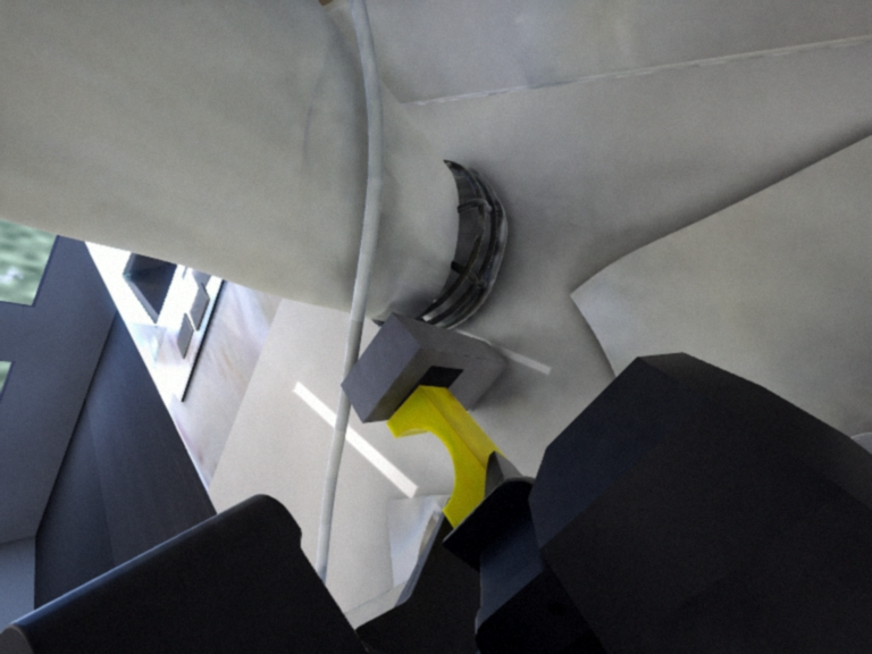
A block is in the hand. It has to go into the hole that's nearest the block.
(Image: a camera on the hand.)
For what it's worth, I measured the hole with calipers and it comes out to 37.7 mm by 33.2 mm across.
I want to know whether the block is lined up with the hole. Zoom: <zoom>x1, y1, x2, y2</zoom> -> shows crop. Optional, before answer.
<zoom>340, 350, 540, 550</zoom>
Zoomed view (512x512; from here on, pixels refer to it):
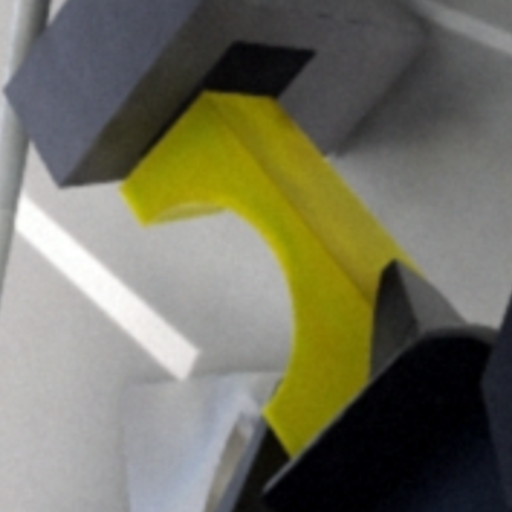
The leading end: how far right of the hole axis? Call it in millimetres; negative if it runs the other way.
-11.4
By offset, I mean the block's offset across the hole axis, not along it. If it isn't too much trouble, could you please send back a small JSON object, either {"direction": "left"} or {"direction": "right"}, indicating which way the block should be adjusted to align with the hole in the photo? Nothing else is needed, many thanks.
{"direction": "right"}
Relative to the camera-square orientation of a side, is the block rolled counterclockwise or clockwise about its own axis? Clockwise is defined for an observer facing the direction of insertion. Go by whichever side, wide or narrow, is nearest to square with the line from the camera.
Counterclockwise
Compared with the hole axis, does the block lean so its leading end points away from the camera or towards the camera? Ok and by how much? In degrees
Towards, 1°
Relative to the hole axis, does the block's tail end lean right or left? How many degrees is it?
0°
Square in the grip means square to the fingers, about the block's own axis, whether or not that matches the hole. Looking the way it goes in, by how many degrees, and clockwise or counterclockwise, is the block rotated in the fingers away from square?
It's rotated 4° clockwise away from square.
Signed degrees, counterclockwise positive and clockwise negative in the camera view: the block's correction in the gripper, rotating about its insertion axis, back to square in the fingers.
4°
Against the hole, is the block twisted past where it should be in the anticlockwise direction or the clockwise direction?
clockwise
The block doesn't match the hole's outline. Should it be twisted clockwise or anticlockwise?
anticlockwise
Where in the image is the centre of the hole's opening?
[234, 99]
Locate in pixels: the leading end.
[200, 139]
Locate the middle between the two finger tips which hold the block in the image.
[357, 339]
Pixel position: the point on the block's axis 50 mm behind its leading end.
[345, 334]
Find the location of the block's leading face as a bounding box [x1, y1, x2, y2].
[116, 90, 273, 187]
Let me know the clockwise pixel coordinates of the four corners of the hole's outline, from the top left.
[230, 40], [318, 50], [237, 147], [139, 155]
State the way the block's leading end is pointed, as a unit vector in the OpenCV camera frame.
[-0.59, -0.62, 0.52]
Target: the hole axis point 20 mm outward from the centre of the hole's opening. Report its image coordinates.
[287, 167]
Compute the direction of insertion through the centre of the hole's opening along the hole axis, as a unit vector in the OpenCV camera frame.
[-0.58, -0.62, 0.53]
